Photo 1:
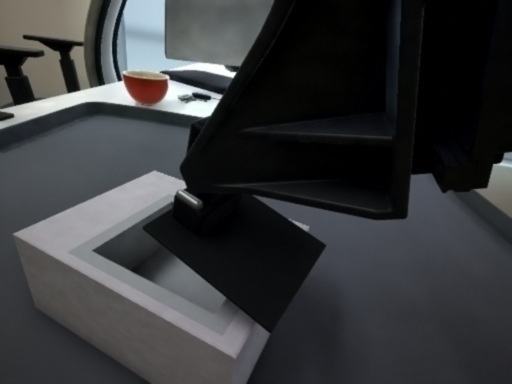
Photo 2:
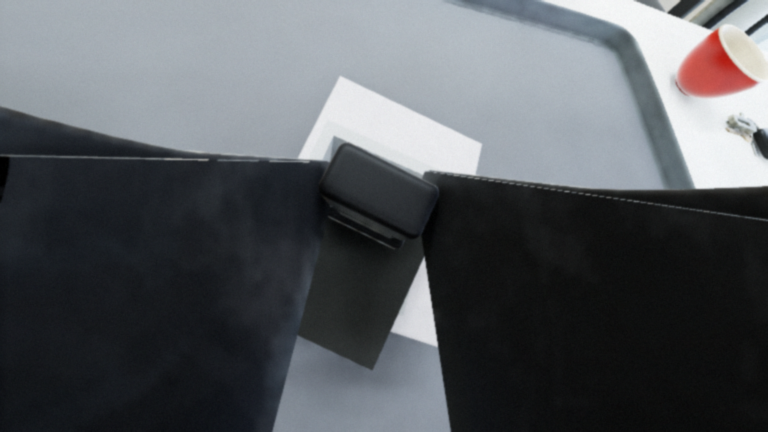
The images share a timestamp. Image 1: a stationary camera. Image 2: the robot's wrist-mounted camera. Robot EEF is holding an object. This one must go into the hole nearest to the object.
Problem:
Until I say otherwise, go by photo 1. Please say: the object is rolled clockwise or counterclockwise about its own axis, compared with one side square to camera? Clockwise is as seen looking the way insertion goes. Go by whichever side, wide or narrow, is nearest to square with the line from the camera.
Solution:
Clockwise
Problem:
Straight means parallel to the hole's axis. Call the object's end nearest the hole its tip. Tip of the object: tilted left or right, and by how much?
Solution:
Left by 7.8°
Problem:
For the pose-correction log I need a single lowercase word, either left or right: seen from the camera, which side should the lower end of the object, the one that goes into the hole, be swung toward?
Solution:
right
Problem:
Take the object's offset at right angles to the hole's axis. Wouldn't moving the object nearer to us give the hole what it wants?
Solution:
No
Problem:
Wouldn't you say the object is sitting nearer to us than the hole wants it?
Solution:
Yes
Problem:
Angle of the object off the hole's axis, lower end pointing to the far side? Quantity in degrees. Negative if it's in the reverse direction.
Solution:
12.0
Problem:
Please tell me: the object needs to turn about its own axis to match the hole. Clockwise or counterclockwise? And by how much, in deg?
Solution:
Counterclockwise, 6.0°
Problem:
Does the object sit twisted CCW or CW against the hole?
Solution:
It sits twisted 6.0° CW.
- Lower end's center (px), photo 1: (241, 238)
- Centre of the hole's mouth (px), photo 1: (188, 244)
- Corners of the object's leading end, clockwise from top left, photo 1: (141, 229), (223, 178), (325, 247), (270, 334)
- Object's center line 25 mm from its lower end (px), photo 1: (255, 202)
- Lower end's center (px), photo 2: (346, 261)
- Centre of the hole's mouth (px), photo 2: (362, 211)
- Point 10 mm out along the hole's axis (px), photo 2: (366, 205)
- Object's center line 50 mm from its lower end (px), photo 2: (334, 276)
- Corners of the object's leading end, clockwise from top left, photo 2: (323, 162), (440, 220), (372, 369), (243, 308)
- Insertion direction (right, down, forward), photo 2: [-0.26, 0.27, 0.93]
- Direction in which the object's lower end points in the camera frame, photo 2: [-0.08, 0.11, 0.99]
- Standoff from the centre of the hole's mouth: 18.3 mm
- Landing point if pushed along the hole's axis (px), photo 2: (342, 265)
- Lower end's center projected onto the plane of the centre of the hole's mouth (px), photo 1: (237, 266)
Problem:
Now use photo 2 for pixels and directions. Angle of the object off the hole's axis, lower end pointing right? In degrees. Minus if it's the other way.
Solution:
10.2
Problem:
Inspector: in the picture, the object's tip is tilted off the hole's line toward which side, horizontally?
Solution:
Right
